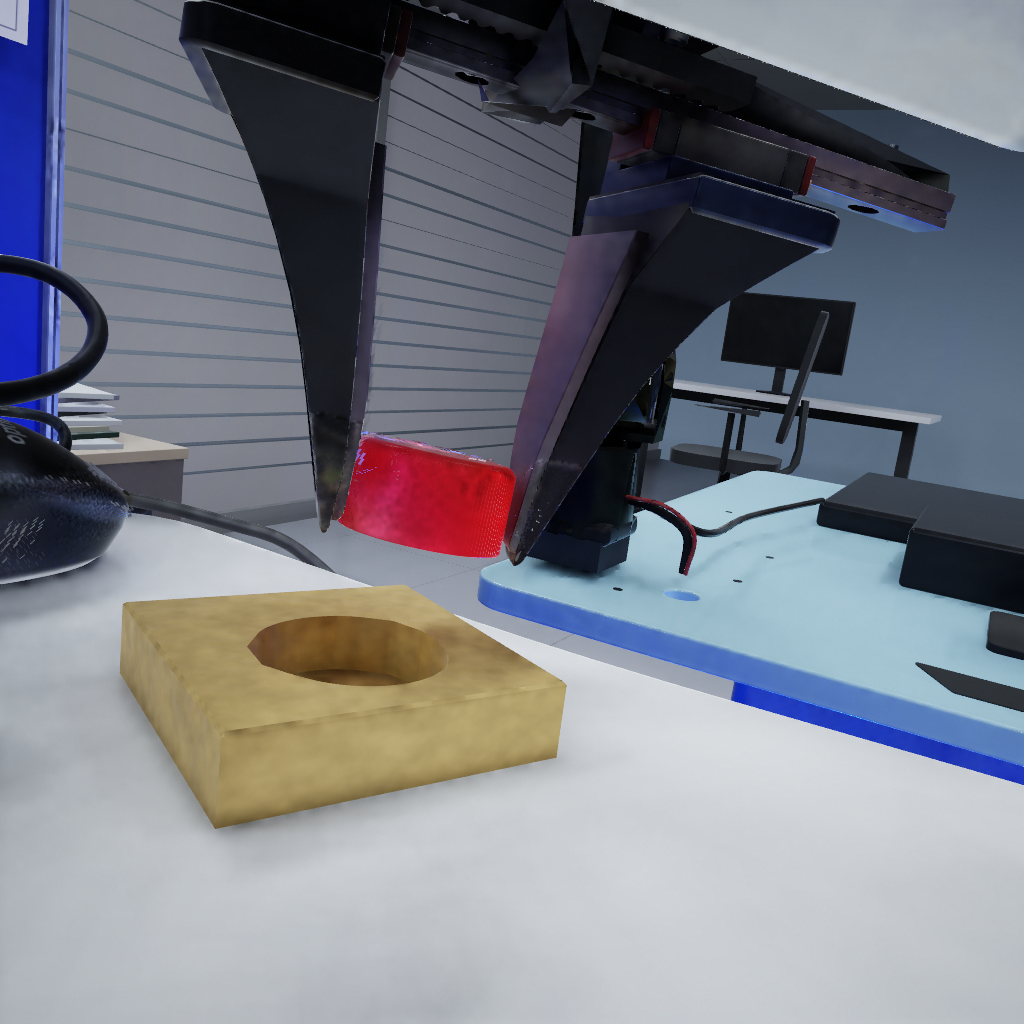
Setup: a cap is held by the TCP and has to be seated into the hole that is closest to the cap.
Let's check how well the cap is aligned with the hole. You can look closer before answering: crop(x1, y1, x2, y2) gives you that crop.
crop(250, 290, 720, 760)
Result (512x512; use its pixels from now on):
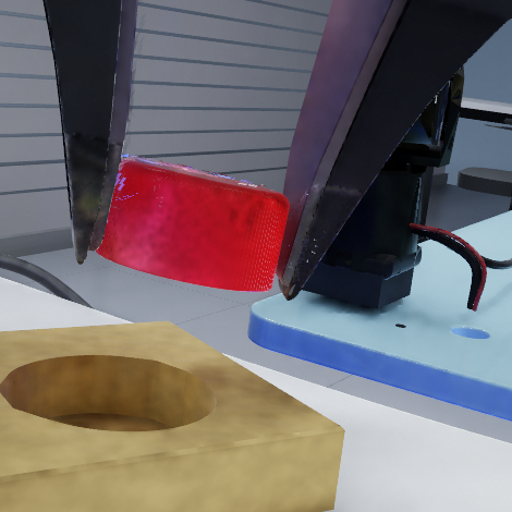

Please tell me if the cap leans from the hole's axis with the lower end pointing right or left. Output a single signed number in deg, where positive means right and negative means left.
-7

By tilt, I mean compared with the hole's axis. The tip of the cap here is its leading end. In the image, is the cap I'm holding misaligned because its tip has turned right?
No

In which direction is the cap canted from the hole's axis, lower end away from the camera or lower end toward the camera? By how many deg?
toward, 5°

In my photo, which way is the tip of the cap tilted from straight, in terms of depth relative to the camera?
Toward the camera

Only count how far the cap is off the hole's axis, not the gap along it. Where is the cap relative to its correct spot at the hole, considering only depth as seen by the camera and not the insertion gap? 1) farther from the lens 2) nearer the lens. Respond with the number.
1

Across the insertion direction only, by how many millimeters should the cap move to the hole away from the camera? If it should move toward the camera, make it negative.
-13.6 mm

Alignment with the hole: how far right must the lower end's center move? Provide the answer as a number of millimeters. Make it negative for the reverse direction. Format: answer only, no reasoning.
-9.6

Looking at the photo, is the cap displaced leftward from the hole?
No
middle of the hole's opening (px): [110, 389]
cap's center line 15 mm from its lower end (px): [196, 191]
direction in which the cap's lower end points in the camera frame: [-0.23, 0.97, 0.08]
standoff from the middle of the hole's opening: 17.5 mm
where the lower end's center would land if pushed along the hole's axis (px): [168, 367]
